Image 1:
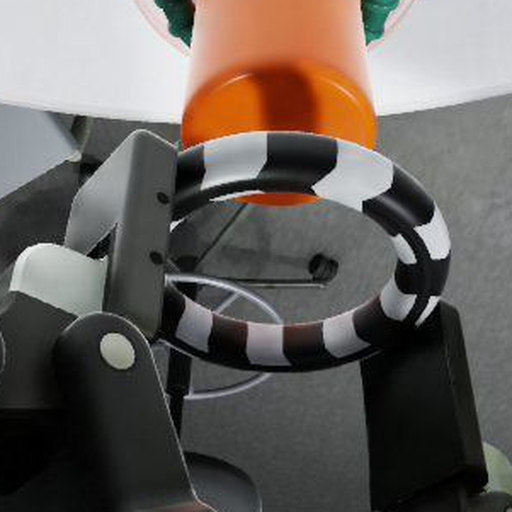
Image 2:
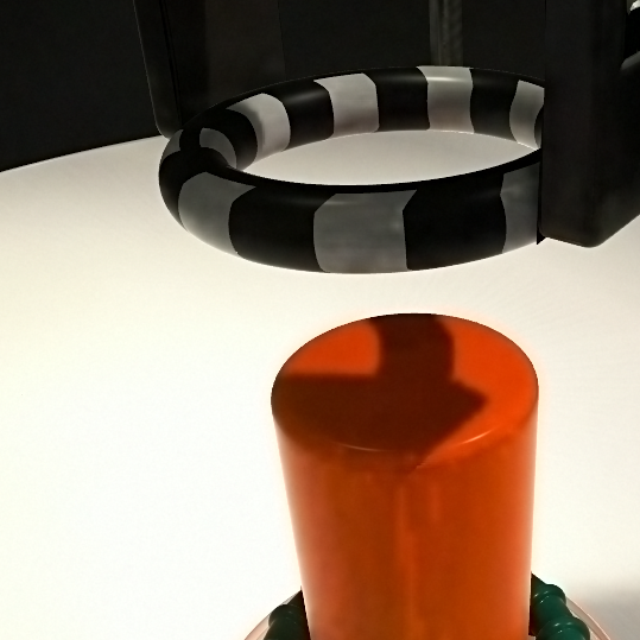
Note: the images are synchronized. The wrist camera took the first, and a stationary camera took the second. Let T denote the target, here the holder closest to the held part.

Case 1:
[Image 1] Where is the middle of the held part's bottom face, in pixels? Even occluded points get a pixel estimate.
x=278, y=243
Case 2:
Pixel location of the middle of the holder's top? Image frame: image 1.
x=278, y=146
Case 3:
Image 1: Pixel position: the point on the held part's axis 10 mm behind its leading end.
x=278, y=286
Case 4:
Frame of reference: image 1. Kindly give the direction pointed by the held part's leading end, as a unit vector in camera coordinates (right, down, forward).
[0.01, -0.76, 0.65]
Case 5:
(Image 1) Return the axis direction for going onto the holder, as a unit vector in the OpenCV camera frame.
[0.00, -0.76, 0.65]
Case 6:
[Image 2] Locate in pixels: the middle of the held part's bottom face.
x=391, y=188
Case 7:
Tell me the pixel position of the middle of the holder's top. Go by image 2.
x=403, y=369
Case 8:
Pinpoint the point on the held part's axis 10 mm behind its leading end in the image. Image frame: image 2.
x=385, y=118
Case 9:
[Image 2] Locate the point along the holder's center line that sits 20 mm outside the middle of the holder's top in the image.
x=396, y=249
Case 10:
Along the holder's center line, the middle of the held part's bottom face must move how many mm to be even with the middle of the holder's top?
28.2 mm
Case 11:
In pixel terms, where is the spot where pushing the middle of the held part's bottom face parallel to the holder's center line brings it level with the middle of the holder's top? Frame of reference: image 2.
x=402, y=361
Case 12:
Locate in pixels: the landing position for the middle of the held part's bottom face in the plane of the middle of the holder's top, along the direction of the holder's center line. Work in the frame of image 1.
x=278, y=138
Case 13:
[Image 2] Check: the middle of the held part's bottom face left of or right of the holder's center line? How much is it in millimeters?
left, 0.1 mm
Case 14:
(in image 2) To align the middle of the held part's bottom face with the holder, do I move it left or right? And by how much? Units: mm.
right, 0.1 mm
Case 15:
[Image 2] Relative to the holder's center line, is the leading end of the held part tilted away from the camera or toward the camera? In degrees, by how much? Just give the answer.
0°
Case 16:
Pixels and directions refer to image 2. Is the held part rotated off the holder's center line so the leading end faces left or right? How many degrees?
right, 1°
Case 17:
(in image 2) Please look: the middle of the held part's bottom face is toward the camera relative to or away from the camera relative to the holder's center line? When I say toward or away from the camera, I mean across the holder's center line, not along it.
away
